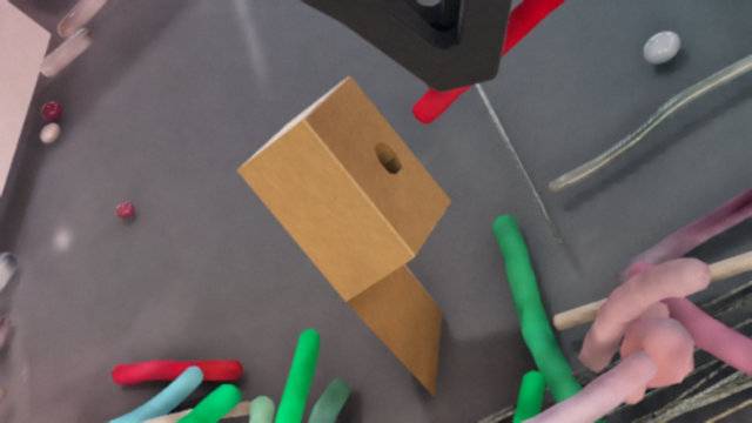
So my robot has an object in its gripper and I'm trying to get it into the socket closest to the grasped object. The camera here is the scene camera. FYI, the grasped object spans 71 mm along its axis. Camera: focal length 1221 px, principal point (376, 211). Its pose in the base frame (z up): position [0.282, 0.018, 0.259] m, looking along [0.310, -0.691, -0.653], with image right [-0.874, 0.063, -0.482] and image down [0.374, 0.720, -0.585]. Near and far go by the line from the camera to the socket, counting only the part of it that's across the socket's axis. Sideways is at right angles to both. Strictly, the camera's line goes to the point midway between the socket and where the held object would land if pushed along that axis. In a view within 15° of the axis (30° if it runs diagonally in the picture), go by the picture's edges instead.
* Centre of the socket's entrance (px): (388, 158)
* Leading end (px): (418, 117)
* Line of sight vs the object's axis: 60 deg
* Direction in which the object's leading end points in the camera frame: [-0.63, 0.54, 0.56]
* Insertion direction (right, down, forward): [-0.71, 0.49, 0.51]
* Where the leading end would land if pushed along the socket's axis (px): (374, 149)
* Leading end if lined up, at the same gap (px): (432, 127)
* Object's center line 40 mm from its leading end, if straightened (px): (553, 19)
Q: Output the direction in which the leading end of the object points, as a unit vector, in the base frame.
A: [0.93, -0.04, -0.37]
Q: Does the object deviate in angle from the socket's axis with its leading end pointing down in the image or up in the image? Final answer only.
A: Down
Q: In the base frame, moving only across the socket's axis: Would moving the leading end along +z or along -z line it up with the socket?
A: -z
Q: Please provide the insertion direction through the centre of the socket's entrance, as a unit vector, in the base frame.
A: [0.96, -0.04, -0.27]
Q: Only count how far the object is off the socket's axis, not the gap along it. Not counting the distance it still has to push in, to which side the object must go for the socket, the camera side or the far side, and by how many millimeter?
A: To the far side, 3 mm.
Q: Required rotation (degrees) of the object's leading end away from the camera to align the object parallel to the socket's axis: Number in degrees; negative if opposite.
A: -4
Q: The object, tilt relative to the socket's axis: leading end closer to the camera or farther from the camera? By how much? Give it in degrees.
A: Farther, 4 deg
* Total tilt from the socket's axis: 6 deg
